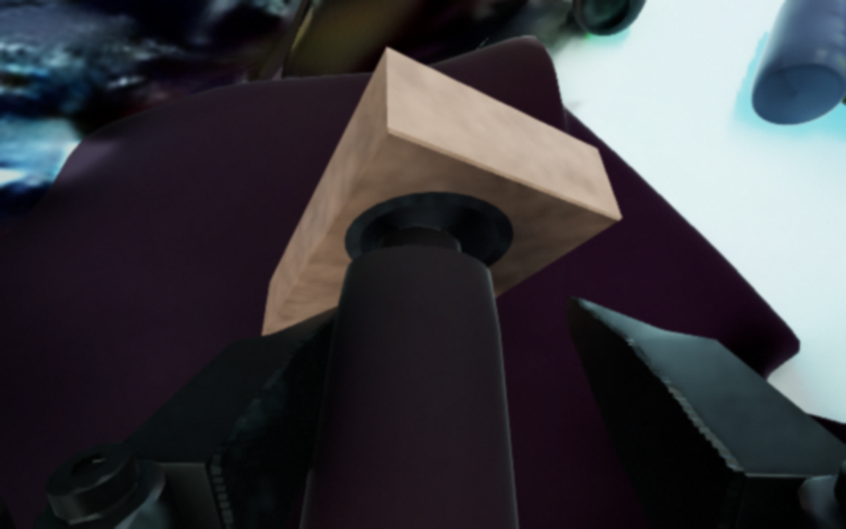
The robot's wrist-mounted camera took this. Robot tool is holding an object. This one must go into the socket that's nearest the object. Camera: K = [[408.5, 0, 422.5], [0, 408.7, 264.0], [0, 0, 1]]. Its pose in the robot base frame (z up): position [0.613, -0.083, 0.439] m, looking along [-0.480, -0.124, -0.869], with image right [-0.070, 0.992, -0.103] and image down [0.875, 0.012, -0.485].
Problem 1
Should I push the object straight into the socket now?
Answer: No. Tilt the object's tail end 4° right and 4° toward the camera, pivoting on its leading end. Shift the object 2.3 mm right and 5.8 mm away from the camera. Then slide it straight in.

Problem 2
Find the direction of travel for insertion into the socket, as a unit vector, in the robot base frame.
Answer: [-0.99, -0.12, 0.00]

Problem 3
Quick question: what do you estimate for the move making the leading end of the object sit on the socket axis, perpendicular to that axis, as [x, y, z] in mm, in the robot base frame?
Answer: [-0.2, 1.8, -6.0]

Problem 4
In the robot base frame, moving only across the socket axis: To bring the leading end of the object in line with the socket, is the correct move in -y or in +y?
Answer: +y

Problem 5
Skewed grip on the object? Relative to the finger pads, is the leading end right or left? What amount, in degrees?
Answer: 0°

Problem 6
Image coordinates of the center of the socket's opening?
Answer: [429, 245]

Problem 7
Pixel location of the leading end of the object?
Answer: [419, 243]

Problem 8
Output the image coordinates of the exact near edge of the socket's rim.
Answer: [427, 202]

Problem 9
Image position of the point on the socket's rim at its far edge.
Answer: [430, 277]

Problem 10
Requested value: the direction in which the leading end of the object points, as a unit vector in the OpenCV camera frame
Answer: [0.02, -0.90, 0.43]

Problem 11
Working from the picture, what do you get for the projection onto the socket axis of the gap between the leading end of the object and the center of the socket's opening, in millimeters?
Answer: 3.0

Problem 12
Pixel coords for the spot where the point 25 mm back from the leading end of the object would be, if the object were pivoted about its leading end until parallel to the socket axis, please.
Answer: [425, 348]

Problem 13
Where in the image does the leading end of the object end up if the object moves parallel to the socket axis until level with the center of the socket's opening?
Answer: [419, 233]
